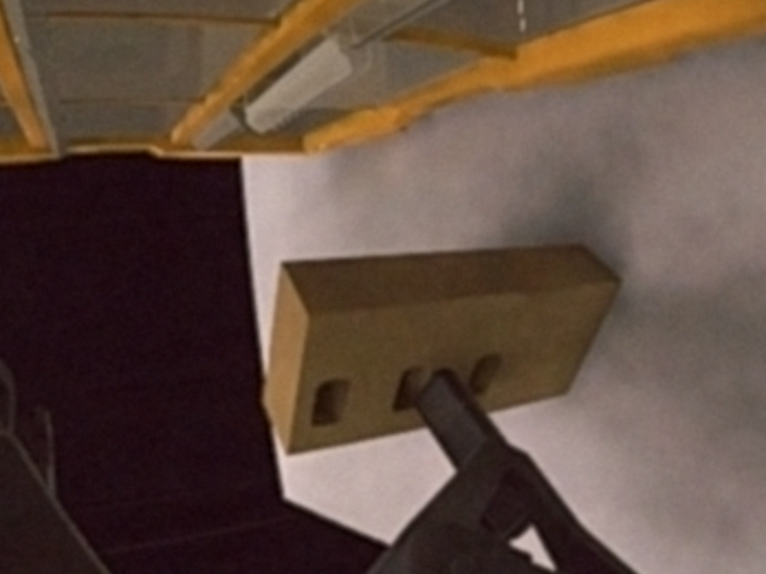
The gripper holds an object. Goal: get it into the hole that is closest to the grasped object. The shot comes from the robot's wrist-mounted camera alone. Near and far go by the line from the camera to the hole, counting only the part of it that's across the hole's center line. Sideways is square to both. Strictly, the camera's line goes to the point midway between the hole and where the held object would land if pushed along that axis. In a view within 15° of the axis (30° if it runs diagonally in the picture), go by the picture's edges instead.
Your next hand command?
Twist the object 26 degrees counterclockwise, as seen from its tail end. Shift the object 6.4 mm left and 4.6 mm closer to the camera. Then slide it straight in.
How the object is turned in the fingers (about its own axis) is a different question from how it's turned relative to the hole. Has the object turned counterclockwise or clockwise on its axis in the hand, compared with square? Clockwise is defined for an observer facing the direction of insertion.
clockwise
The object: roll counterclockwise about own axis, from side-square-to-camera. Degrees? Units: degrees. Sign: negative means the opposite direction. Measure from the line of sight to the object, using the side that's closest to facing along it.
27
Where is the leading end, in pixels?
(432, 385)
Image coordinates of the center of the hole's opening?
(411, 389)
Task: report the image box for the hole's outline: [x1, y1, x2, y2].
[391, 364, 431, 412]
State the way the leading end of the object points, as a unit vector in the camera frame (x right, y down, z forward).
[-0.46, -0.57, 0.68]
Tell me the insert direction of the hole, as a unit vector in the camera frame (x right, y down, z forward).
[-0.46, -0.57, 0.68]
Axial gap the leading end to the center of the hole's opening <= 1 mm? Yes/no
yes
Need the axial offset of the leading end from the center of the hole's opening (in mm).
0.2 mm
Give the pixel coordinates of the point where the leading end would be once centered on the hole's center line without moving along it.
(411, 389)
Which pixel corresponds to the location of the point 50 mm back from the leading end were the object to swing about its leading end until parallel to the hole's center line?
(512, 502)
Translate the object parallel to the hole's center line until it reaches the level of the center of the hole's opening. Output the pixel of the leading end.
(432, 385)
